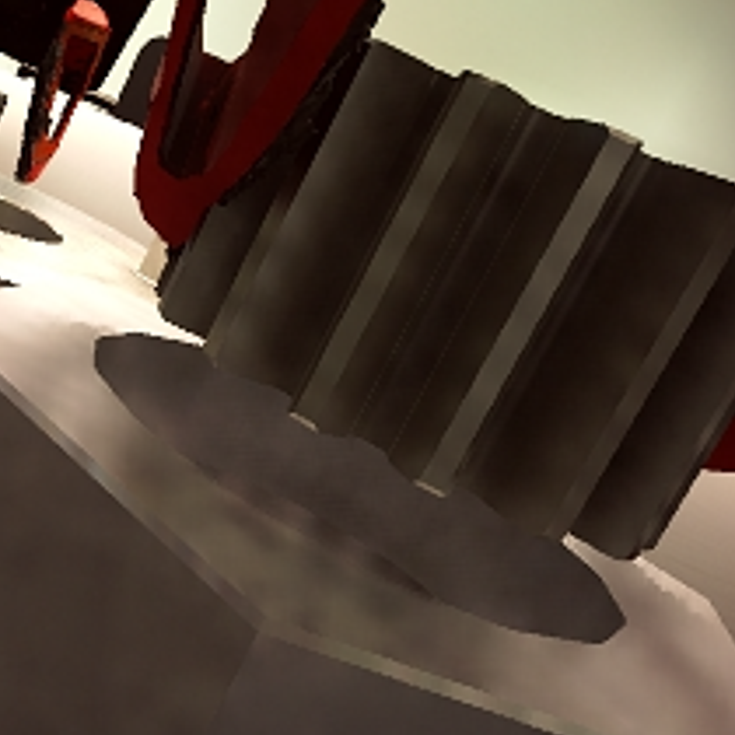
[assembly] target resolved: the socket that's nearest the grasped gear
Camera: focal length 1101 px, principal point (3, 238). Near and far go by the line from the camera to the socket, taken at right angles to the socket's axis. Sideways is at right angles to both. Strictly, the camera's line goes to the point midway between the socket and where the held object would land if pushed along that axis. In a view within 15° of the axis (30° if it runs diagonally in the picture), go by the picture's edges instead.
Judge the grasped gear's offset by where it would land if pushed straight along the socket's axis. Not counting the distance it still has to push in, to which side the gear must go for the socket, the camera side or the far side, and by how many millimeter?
To the camera side, 4.1 mm.

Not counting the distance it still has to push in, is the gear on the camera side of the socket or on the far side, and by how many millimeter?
On the far side, 4.1 mm.
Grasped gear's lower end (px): (383, 407)
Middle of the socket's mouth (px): (342, 461)
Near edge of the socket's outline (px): (301, 535)
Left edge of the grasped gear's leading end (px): (159, 289)
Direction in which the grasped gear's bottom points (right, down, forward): [-0.40, 0.90, 0.18]
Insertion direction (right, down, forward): [-0.39, 0.90, 0.19]
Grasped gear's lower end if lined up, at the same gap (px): (368, 410)
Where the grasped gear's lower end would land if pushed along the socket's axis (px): (357, 456)
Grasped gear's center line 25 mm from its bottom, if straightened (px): (528, 130)
